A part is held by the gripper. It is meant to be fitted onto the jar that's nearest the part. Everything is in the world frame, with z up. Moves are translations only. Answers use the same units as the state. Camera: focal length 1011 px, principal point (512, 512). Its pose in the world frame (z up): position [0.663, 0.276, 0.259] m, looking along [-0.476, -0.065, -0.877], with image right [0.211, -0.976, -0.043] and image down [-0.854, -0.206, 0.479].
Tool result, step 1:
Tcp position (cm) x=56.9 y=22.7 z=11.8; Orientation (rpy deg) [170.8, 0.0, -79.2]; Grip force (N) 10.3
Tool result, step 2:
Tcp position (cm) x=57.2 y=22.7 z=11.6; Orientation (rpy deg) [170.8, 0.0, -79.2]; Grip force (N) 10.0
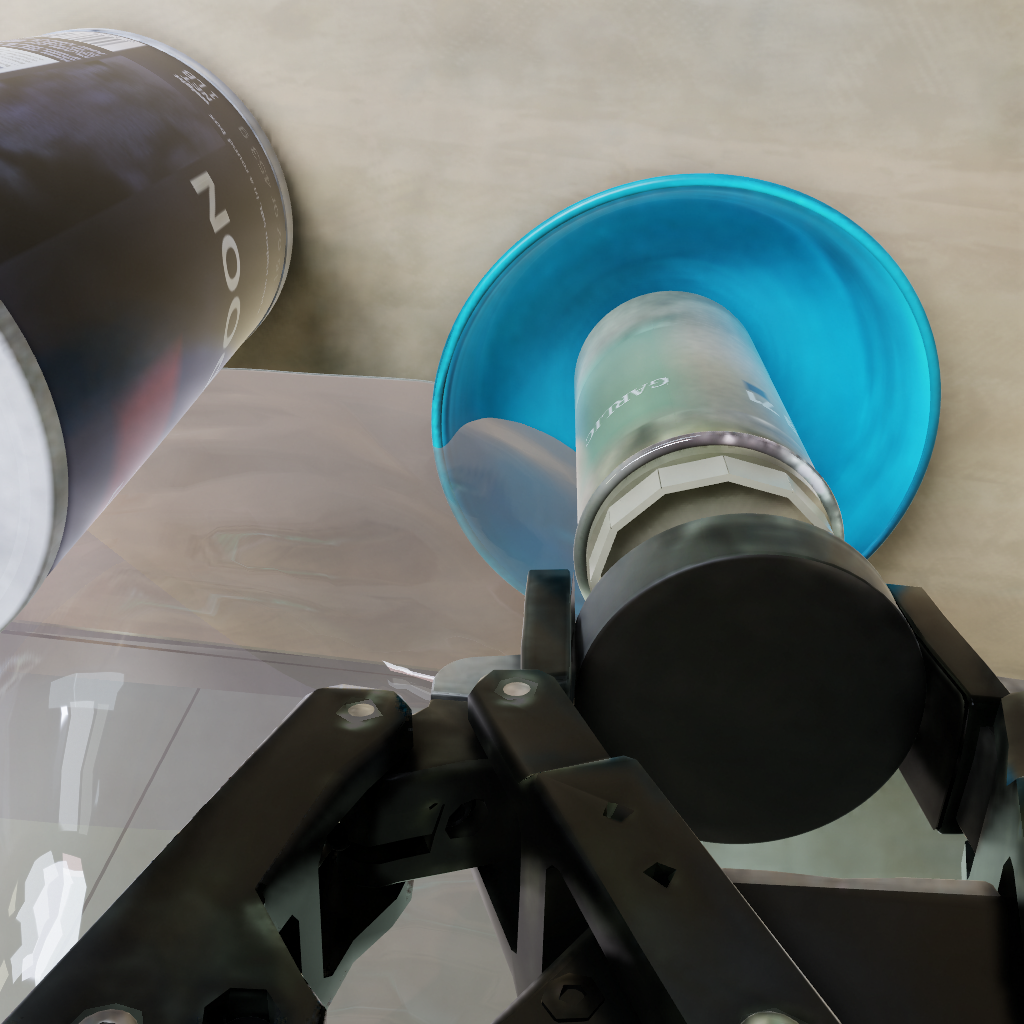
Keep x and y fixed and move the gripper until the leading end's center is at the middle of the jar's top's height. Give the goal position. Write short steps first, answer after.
Now at x=57.2 y=22.7 z=11.6
Move by x=0.0 y=0.0 z=-2.7
x: 57.2 + 0.0 = 57.2
y: 22.7 + 0.0 = 22.7
z: 11.6 - 2.7 = 8.9
So: x=57.2 y=22.7 z=8.9

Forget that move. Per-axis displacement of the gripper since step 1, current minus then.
x=0.3 y=0.0 z=-0.2
